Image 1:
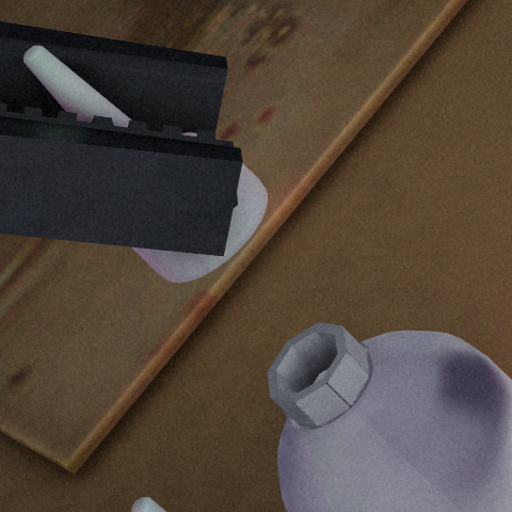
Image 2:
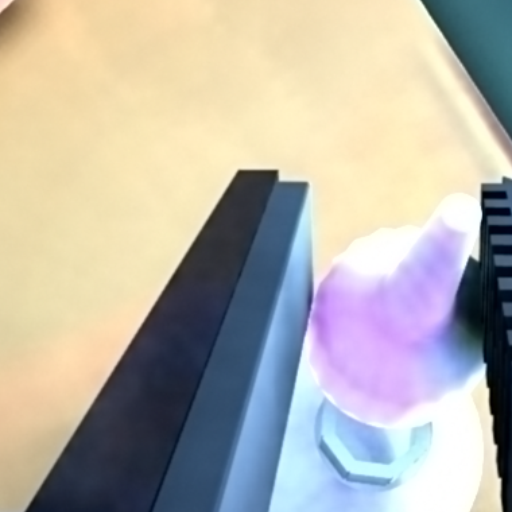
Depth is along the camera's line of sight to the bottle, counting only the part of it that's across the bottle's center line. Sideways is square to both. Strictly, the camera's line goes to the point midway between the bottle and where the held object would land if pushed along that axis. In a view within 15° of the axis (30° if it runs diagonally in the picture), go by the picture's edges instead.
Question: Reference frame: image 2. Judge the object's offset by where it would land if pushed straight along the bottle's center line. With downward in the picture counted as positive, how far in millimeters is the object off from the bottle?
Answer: -3.0 mm
